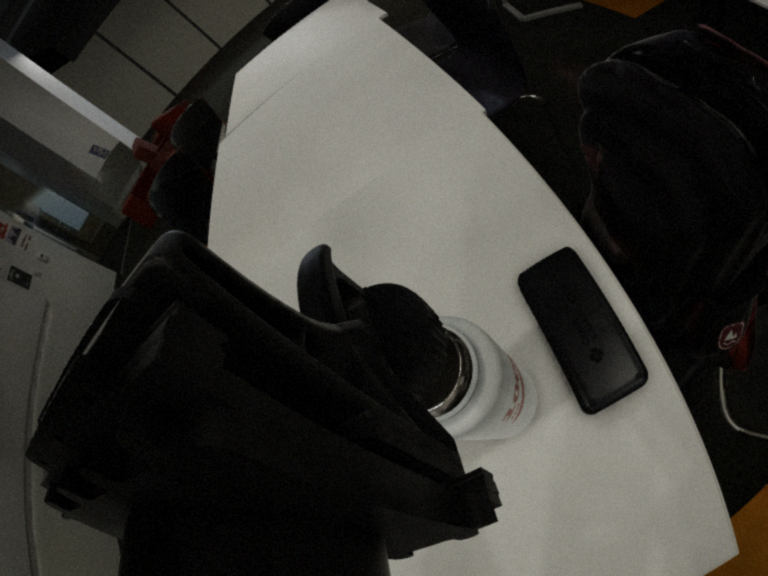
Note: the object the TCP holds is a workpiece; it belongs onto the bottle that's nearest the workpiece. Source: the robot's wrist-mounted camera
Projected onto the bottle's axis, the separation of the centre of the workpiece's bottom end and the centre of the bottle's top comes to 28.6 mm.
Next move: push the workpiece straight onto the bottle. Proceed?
No. Swing the workpiece's back end 4 degrees toward the bottom of the picture and 3 degrees nearer to the camera, pivoting on its leading end. Move the workpiece 1.1 mm toward the bottom of the picture and 4.0 mm nearer to the camera. Then push it straight on.
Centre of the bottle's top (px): (417, 367)
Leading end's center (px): (391, 353)
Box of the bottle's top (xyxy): [378, 322, 461, 413]
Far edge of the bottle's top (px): (382, 351)
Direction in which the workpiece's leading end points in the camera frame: [0.52, 0.43, 0.74]
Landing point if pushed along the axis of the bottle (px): (413, 363)
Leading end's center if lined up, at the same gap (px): (395, 358)
